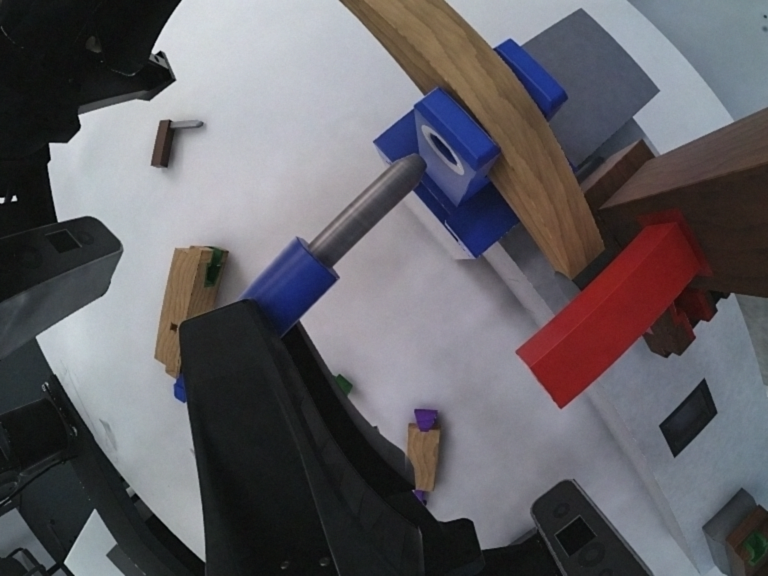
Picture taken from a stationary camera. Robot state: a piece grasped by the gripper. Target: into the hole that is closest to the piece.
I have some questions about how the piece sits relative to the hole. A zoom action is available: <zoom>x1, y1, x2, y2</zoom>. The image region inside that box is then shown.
<zoom>310, 90, 480, 260</zoom>
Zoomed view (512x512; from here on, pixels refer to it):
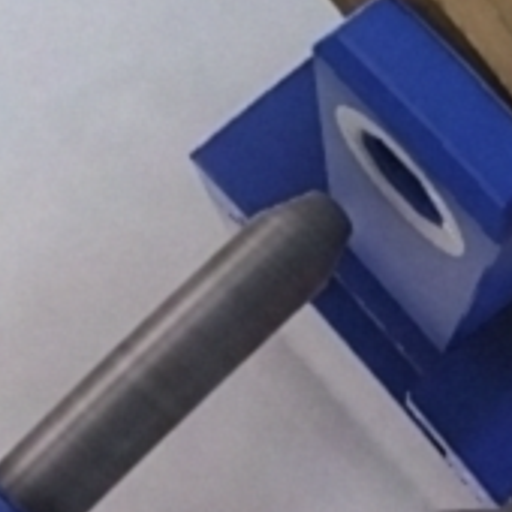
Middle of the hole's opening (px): (400, 180)
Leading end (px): (335, 209)
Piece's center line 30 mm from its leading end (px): (64, 466)
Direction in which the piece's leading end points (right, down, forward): [0.72, -0.69, -0.05]
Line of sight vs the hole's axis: 78°
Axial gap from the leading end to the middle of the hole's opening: 5.0 mm
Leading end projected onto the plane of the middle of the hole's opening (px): (381, 172)
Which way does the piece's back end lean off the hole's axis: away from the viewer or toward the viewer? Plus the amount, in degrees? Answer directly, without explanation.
Toward, 7°
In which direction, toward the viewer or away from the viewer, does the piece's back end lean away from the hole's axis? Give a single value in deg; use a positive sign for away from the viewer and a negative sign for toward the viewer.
-7
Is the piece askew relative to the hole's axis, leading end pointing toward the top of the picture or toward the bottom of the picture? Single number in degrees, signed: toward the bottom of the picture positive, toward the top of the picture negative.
-3
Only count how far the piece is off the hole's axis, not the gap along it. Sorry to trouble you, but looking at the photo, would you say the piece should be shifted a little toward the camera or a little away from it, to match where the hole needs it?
toward
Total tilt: 8°
